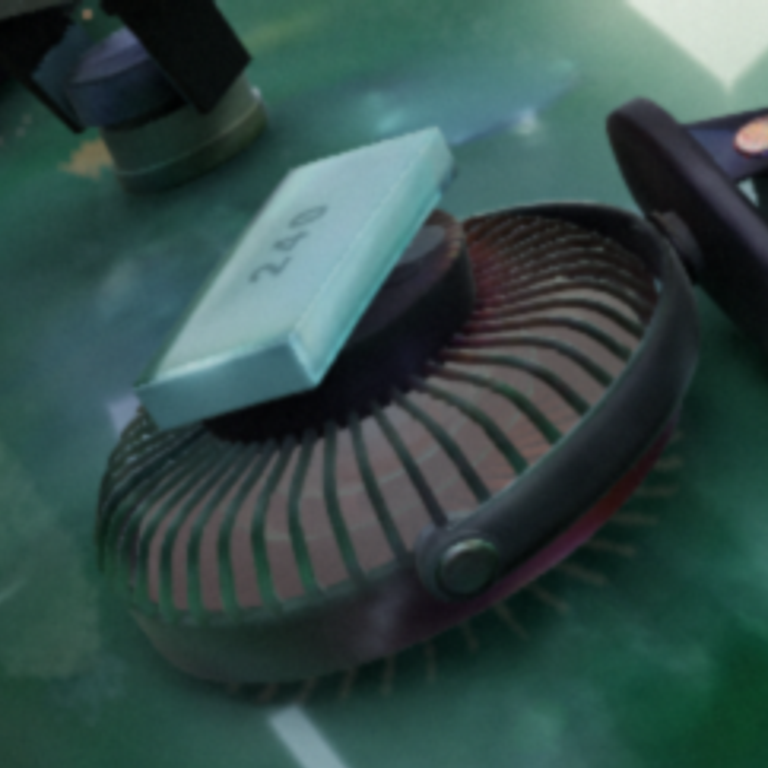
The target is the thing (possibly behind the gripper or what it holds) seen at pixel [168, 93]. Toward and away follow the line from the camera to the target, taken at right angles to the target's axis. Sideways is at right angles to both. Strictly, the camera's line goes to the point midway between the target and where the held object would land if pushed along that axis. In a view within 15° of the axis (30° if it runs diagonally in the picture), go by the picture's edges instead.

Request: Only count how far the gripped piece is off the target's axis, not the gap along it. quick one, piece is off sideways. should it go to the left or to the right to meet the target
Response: to the right
